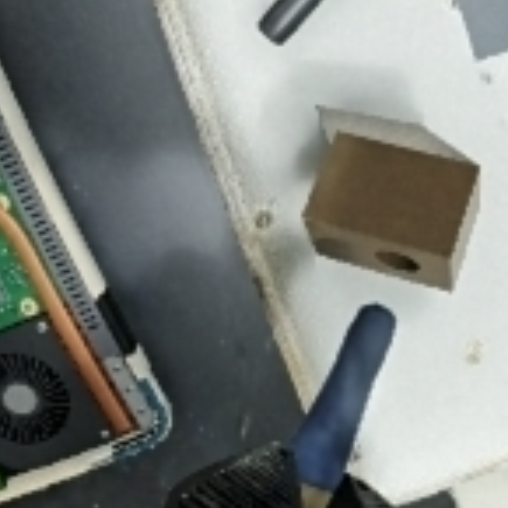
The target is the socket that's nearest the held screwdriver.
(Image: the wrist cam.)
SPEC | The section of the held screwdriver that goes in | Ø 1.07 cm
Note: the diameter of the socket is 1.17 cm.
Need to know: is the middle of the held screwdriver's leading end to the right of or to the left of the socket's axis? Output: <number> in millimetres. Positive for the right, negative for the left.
0.3
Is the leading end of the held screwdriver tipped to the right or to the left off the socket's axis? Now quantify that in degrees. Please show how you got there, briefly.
Leading end at [382, 306]
30 mm back along its center line: [331, 425]
If it were straight, that would be at [338, 426]
The difference has a component of 7.2 px to the left
At about 4.5 px/mm, that's 7.2 / 4.5 = 1.6 mm
Its back end leans asin(1.6 / 30) = 3° that way, so its leading end points to the right
Final answer: right, 3°
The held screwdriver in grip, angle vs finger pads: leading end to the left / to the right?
left
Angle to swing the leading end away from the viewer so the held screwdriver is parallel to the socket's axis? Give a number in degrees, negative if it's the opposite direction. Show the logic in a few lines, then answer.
If it were straight, the held screwdriver would be seen about 74° from end-on
It's seen about 83° from end-on
Its back end leans 83 - 74 = 9° away from the viewer, so its leading end points toward the viewer
Final answer: 9
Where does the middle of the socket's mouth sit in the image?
[397, 261]
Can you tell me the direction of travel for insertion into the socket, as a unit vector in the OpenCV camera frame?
[0.33, -0.80, 0.50]
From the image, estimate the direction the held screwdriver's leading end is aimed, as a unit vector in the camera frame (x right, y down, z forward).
[0.39, -0.85, 0.36]
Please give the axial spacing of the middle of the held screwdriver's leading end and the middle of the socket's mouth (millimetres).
16.3 mm
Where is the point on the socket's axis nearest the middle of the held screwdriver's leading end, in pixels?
[376, 320]
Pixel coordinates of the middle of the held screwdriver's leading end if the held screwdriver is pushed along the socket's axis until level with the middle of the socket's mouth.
[404, 244]
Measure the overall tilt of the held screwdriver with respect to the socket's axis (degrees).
10°
